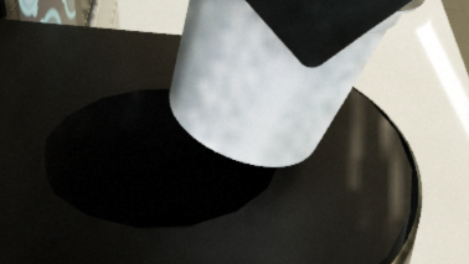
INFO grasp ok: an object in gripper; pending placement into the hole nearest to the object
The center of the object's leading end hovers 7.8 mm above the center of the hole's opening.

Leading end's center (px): (241, 122)
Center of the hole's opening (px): (163, 150)
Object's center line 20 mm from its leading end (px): (269, 50)
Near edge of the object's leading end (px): (244, 168)
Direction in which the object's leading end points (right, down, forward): [-0.32, 0.78, 0.54]
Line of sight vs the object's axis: 58°
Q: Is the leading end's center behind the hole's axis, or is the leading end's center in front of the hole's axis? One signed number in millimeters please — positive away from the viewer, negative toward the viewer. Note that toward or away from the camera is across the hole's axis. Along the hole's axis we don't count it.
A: 0.7
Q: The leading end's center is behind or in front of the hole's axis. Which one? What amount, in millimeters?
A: Behind, 0.7 mm
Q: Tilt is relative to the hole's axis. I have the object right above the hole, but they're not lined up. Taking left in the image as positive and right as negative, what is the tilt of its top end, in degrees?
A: -16°
